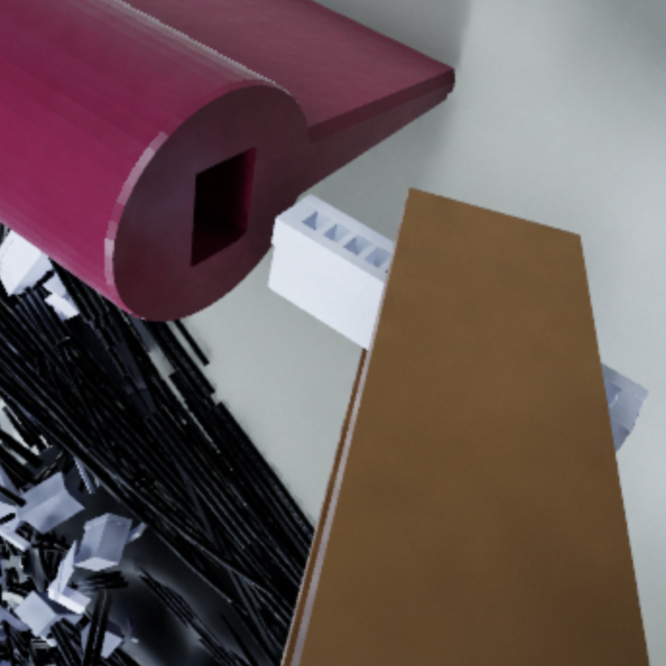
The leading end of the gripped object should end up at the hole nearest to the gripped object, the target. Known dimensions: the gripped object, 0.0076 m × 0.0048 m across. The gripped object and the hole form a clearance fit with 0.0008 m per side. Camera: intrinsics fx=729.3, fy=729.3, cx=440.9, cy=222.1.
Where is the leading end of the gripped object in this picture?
x=286, y=239
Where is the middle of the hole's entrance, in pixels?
x=223, y=207
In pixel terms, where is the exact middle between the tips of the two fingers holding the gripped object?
x=457, y=310
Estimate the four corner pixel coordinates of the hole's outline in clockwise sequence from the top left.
x=195, y=173, x=256, y=145, x=246, y=235, x=190, y=268
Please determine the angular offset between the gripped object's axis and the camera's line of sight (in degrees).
66.0°
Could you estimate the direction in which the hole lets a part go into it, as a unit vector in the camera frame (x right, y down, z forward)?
[-0.83, -0.47, 0.30]
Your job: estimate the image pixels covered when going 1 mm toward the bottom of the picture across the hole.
12.7
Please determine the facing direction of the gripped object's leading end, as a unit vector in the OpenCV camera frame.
[-0.84, -0.47, 0.25]
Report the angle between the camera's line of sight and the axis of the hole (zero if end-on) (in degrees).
57.6°
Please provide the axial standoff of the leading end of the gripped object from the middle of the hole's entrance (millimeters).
3.7 mm
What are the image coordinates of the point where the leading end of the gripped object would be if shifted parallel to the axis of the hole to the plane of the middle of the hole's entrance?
x=253, y=218
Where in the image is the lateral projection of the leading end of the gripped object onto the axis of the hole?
x=259, y=229
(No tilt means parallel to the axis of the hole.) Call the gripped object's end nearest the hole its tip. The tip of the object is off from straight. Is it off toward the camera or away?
toward
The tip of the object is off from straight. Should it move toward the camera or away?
away
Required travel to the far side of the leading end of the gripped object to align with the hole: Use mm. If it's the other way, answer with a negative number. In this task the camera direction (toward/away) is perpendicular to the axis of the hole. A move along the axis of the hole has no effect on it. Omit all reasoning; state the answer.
-4.8
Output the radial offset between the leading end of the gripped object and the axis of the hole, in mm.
4.9 mm
